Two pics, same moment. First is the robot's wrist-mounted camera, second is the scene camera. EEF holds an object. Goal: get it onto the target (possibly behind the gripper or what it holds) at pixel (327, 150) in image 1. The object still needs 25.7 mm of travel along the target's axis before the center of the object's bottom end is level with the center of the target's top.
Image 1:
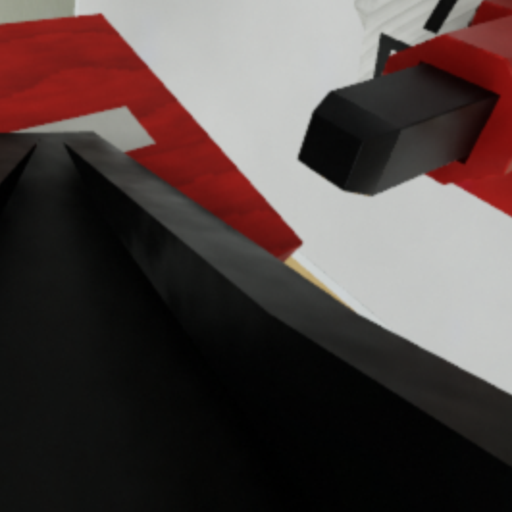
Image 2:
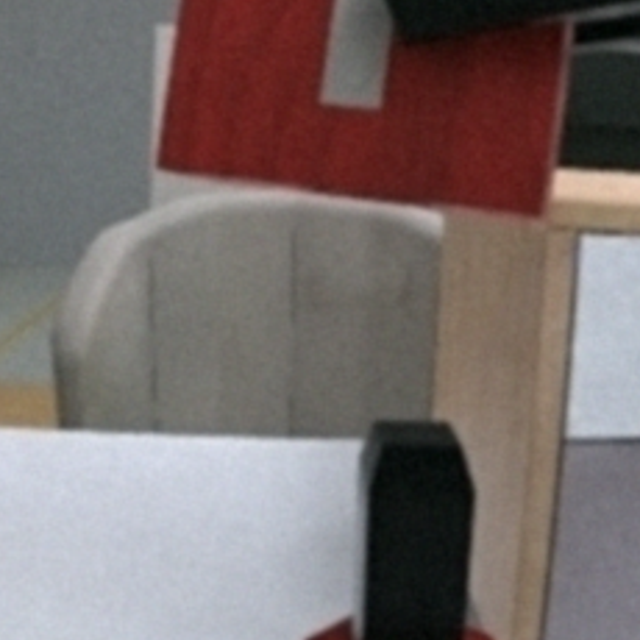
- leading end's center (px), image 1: (157, 161)
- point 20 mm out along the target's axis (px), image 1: (224, 187)
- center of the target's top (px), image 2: (416, 431)
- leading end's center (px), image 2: (359, 197)
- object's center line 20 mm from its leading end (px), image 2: (384, 16)
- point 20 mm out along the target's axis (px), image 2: (425, 253)
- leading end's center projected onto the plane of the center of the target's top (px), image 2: (351, 427)
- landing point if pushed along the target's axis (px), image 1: (291, 119)
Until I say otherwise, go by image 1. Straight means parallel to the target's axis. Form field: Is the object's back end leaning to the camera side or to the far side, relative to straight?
The back end leans 8° to the camera side.
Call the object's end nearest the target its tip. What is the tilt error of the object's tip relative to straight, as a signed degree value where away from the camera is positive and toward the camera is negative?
+8°
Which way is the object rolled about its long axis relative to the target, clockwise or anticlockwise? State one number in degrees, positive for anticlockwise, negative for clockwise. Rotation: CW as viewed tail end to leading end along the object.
-13
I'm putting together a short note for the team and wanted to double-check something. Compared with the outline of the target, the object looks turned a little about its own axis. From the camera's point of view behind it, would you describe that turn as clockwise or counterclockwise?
Clockwise
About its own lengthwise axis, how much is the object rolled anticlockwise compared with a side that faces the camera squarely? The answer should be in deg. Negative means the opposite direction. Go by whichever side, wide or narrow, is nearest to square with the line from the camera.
29
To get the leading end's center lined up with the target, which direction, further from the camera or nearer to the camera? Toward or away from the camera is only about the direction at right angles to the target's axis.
nearer
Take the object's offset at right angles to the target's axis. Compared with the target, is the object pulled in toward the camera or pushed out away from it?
Pushed out
